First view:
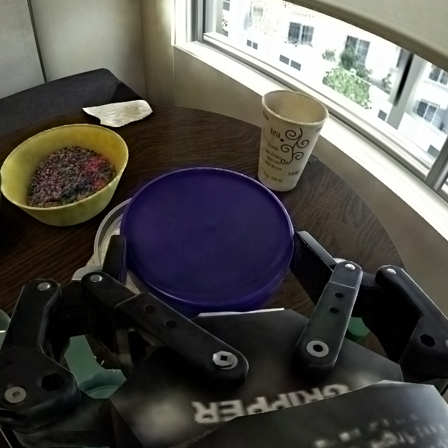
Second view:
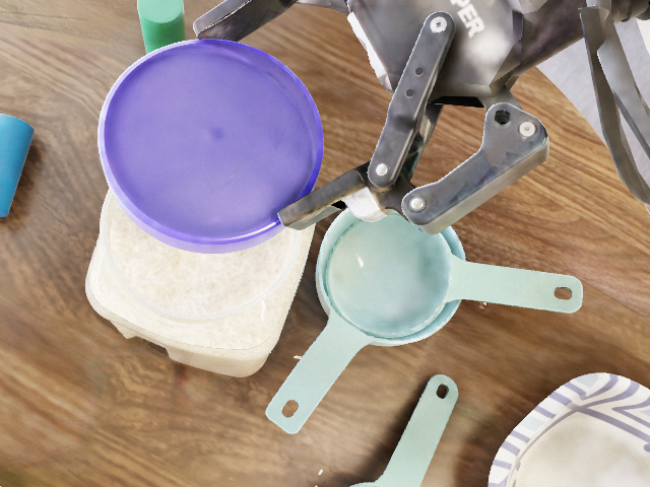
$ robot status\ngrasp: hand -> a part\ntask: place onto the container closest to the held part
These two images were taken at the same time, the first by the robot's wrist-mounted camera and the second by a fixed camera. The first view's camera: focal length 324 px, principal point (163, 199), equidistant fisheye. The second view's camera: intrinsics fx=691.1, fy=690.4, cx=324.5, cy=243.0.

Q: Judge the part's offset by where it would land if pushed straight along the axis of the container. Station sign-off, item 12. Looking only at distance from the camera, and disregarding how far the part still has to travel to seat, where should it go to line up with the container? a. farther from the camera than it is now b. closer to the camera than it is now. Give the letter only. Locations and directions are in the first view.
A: a

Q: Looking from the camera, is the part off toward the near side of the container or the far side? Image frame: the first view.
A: Near side

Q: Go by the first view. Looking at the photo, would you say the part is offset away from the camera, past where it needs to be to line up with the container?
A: No

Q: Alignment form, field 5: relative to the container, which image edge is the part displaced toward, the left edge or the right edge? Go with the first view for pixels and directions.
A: Right edge

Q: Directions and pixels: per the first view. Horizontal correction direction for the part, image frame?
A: left
